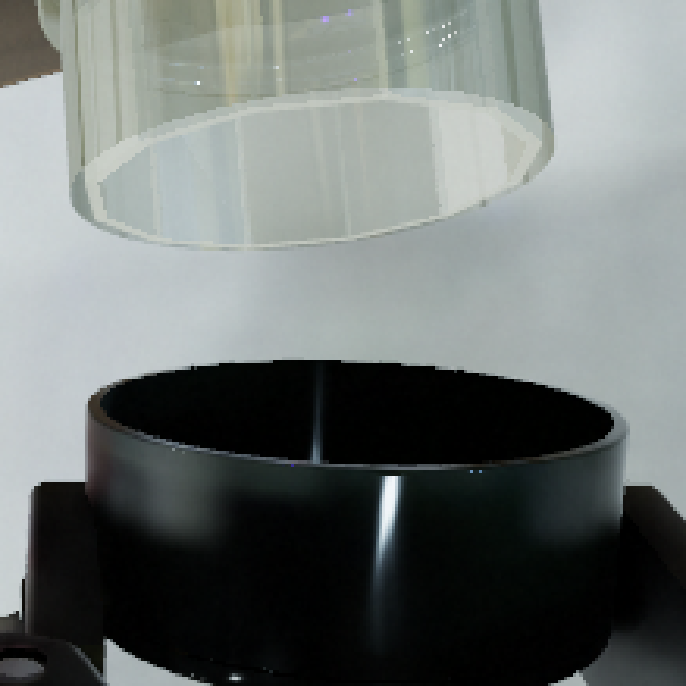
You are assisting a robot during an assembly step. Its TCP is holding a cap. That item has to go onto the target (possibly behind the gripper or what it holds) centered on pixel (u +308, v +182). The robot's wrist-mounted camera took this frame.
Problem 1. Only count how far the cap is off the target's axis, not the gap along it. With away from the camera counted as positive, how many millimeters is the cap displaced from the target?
-2.0 mm
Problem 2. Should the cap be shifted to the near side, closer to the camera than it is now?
No
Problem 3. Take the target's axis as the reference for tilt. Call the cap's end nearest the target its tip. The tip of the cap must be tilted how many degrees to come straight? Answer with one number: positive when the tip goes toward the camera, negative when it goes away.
-22°
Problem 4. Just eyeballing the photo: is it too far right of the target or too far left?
It's too far right.
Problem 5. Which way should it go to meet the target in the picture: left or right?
Left
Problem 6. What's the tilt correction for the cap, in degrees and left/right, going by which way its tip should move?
8° left
